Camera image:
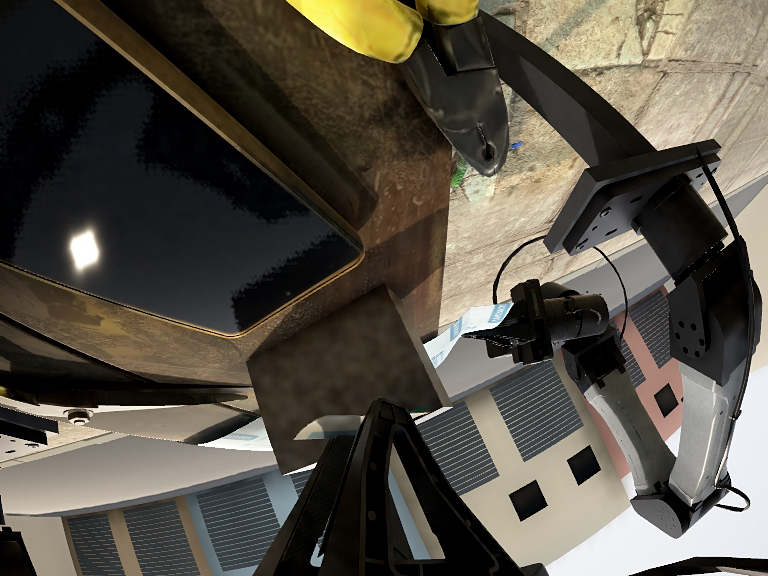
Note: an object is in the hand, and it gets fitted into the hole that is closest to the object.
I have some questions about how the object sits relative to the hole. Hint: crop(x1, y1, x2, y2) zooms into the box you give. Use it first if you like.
crop(220, 260, 510, 550)
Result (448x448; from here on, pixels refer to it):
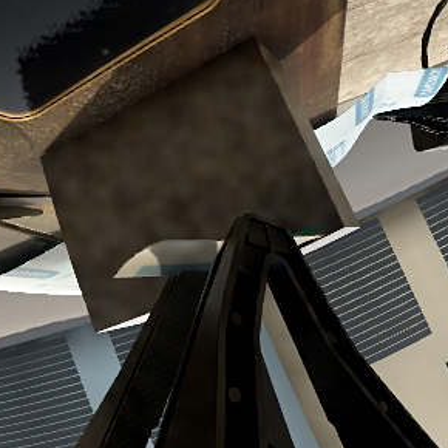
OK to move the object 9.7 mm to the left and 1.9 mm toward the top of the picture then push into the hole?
Not yet. Tilt the object's back end 26° to the right, pivoting on its leading end. Then make that move, and guide it straight in.
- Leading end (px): (294, 249)
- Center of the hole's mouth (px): (287, 241)
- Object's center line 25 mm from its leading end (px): (225, 254)
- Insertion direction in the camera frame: [0.33, 0.31, 0.89]
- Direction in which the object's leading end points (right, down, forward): [0.71, 0.21, 0.67]
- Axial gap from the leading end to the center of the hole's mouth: 28.2 mm
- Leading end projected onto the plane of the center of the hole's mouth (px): (316, 246)
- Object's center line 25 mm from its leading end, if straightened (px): (266, 252)
